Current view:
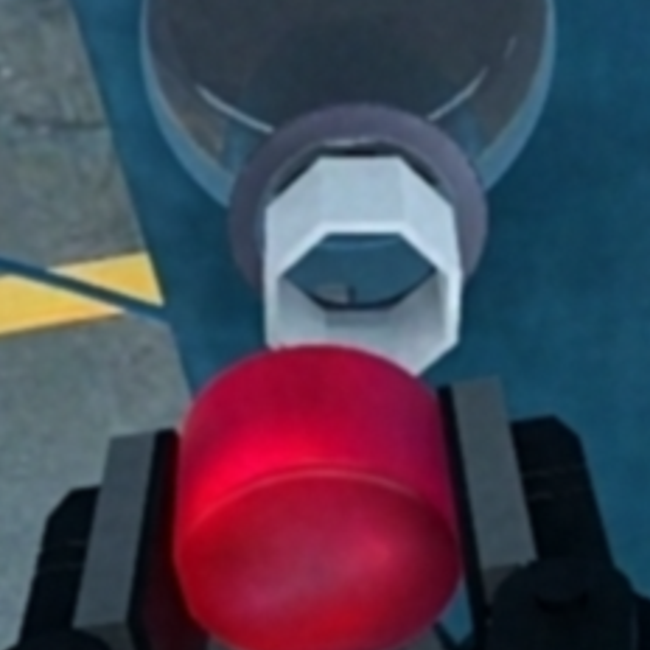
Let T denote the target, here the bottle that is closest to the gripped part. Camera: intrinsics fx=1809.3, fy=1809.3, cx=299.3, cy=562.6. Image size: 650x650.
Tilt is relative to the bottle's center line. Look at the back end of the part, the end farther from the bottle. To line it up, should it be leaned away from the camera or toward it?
Toward it
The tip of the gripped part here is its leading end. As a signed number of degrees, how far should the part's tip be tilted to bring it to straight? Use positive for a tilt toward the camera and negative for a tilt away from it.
-4°
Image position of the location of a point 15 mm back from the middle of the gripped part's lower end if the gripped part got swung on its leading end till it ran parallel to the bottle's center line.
(316, 540)
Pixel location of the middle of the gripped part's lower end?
(315, 455)
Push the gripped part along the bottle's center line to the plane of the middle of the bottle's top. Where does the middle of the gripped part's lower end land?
(313, 342)
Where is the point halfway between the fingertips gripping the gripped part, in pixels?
(320, 510)
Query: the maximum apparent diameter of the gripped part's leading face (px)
273 px
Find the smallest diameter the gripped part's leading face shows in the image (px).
210 px
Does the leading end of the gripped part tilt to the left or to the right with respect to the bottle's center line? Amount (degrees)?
0°
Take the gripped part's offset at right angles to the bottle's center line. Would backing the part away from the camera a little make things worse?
Yes
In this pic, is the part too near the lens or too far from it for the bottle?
Too far
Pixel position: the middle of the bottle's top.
(361, 308)
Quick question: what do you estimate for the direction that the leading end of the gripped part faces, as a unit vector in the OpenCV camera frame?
[-0.01, -0.68, 0.73]
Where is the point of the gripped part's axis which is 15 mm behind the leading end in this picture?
(318, 548)
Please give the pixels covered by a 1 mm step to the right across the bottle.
8.5
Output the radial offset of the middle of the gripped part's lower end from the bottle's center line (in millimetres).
7.3 mm
